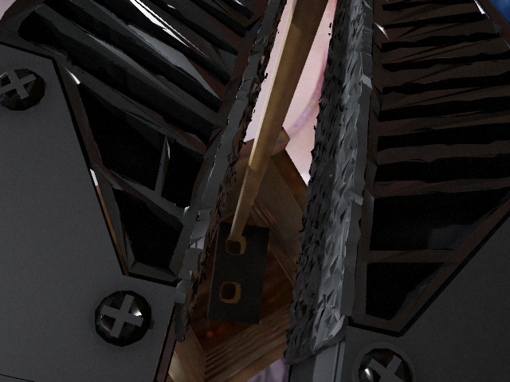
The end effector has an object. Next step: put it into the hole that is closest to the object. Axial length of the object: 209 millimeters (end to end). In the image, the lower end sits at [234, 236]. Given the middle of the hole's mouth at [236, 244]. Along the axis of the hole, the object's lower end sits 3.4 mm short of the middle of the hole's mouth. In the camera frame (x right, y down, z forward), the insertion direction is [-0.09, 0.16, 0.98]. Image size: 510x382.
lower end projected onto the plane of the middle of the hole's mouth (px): [234, 237]
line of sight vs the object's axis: 14.7°
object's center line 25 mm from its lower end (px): [239, 222]
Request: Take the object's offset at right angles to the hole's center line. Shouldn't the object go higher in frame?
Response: No
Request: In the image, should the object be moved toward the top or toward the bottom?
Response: Bottom
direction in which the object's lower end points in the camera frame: [-0.11, 0.32, 0.94]
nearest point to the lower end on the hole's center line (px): [236, 244]
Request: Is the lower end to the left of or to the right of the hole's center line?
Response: left
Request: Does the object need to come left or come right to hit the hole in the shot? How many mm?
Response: Right, 0.7 mm
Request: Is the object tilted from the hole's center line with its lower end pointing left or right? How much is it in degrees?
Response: 1.3° left
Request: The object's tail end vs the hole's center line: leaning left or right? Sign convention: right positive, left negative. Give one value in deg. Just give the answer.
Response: 1.3
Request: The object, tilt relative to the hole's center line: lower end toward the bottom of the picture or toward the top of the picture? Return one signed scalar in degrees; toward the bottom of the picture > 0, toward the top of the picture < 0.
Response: 9.7
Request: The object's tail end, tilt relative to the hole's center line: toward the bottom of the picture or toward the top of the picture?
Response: up
